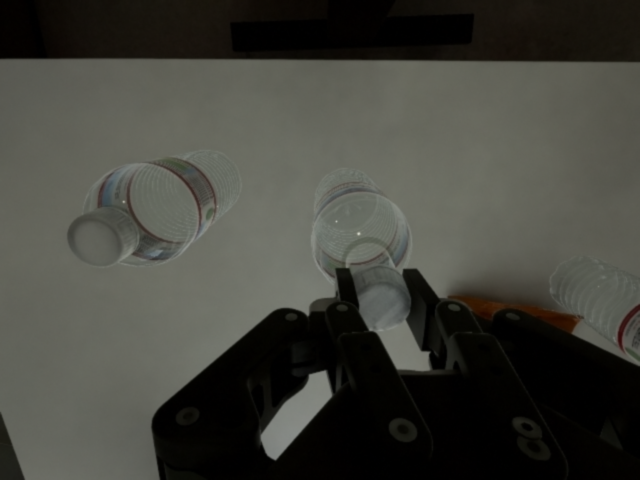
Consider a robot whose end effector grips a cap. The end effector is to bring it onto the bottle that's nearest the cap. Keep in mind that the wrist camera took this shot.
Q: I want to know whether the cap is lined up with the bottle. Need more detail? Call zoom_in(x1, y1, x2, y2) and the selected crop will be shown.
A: zoom_in(320, 210, 440, 330)
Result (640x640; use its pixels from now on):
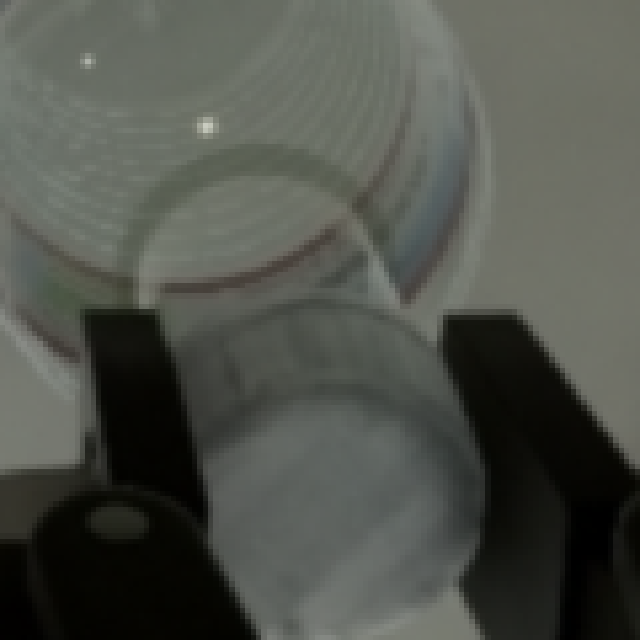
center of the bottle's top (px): (257, 286)
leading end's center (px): (297, 423)
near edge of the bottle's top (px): (212, 156)
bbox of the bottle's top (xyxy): [112, 148, 402, 417]
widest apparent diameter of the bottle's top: 292 px
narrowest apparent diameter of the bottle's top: 266 px
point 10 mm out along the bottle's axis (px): (270, 325)
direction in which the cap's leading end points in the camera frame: [-0.02, -0.45, 0.90]
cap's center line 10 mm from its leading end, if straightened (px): (315, 475)
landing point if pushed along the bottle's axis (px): (261, 315)
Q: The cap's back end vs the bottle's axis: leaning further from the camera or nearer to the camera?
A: further
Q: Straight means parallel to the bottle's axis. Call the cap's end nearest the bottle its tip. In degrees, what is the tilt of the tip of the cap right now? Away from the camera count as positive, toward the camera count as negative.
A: -8.1°
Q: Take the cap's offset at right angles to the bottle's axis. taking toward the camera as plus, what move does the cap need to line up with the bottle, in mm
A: +3.2 mm
